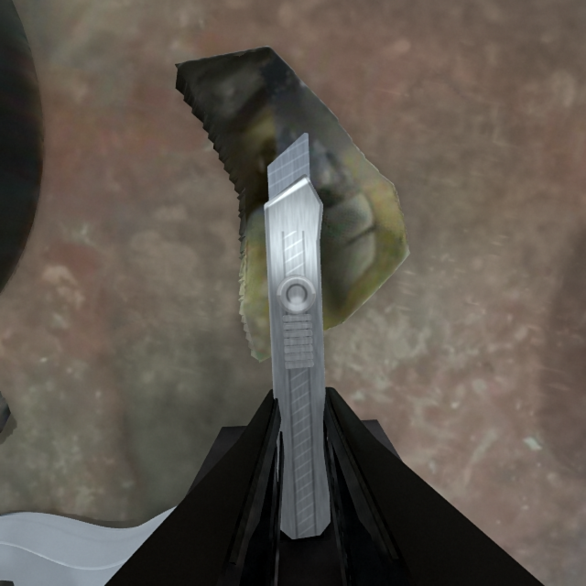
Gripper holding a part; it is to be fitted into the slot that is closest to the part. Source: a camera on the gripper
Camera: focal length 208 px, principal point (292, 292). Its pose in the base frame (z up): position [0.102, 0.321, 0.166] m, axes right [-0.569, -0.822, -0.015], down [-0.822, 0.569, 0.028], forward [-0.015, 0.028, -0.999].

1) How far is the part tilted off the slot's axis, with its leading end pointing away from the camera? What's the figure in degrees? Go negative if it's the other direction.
1
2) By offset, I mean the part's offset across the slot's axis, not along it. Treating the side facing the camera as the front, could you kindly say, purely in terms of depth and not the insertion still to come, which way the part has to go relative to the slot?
Toward the back
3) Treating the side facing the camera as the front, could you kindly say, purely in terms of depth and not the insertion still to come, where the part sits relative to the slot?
In front of it
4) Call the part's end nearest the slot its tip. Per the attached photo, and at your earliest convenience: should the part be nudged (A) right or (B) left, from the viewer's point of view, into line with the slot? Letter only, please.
B
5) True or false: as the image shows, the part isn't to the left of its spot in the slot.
True
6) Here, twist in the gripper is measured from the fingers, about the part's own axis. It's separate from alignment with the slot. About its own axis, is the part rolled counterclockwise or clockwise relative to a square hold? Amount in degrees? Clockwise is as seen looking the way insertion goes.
counterclockwise, 5 degrees
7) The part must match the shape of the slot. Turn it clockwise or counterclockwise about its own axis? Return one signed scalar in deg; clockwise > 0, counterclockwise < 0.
6
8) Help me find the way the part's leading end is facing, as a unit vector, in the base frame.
[-0.84, 0.54, -0.01]
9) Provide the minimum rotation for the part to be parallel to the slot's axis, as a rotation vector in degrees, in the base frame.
[0, 1, 1]
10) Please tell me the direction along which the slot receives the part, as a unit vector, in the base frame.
[-0.85, 0.52, 0.00]
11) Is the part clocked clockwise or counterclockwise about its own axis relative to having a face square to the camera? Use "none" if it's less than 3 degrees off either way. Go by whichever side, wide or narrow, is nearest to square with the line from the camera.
counterclockwise
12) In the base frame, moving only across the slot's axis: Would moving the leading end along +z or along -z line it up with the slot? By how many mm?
-z, 1.0 mm
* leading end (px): (305, 530)
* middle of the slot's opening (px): (298, 529)
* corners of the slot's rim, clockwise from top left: (273, 520), (323, 518), (325, 538), (271, 540)
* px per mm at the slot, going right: 2.3
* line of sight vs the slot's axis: 40 degrees
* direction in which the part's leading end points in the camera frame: [0.04, 1.00, 0.04]
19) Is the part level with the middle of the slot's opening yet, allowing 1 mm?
yes
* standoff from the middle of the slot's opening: 0.6 mm
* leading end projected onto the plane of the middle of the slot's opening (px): (305, 531)
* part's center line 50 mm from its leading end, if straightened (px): (298, 413)
